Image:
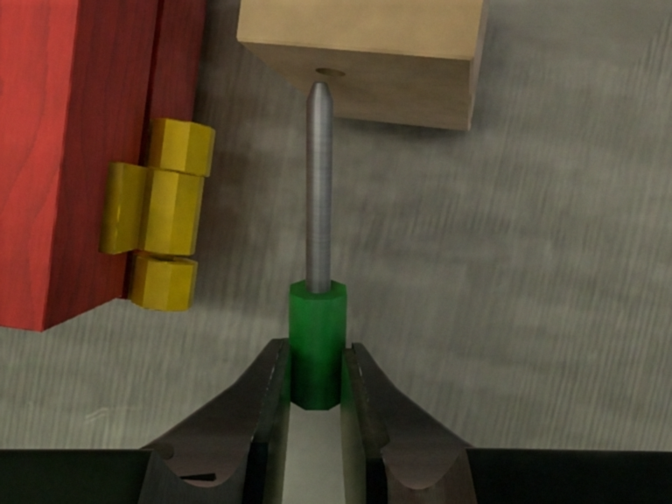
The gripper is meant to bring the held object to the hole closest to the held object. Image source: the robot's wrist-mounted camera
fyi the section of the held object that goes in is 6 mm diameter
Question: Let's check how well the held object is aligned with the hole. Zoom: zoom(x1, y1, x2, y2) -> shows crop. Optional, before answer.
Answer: zoom(230, 20, 440, 230)
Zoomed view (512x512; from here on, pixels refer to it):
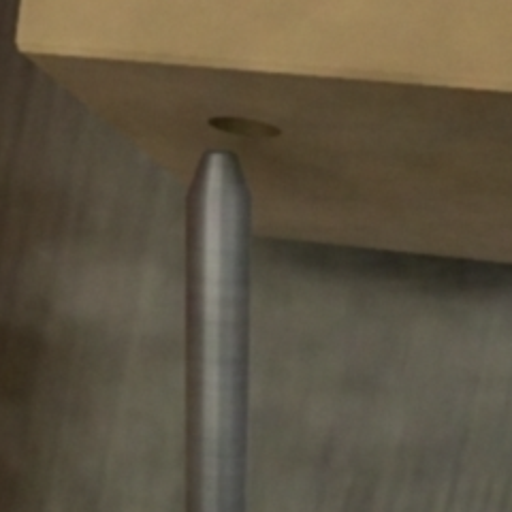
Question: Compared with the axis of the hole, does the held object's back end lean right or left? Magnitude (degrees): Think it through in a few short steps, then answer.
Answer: Leading end at (219, 149)
30 mm back along its center line: (216, 477)
If it were straight, that would be at (174, 484)
The difference has a component of 41.1 px right
At about 10.77 px/mm, that's 41.1 / 10.77 = 3.8 mm
Its back end leans asin(3.8 / 30) = 7° that way, so its leading end points left
Final answer: 7° right
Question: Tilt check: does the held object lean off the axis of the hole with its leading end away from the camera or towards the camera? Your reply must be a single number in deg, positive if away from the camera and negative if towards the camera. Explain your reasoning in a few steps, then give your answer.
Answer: If it were straight, the held object would be seen about 78° from end-on
It's seen about 92° from end-on
Its back end leans 92 - 78 = 14° away from the camera, so its leading end points towards the camera
Final answer: -14
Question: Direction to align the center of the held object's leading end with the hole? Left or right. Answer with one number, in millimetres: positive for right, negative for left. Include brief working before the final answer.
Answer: Leading end at (219, 149), hole at (244, 127)
Gap along the axis ≈ 2.4 mm
Pushed straight in, it lands at (223, 122)
Its miss has a component of 21.8 px left
Scale that way ≈ 11.27 px/mm
Offset = 21.8 / 11.27 = 1.9 mm
Final answer: 1.9
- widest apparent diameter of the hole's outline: 75 px
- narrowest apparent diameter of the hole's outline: 17 px
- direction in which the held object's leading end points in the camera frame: [0.02, -0.95, -0.31]
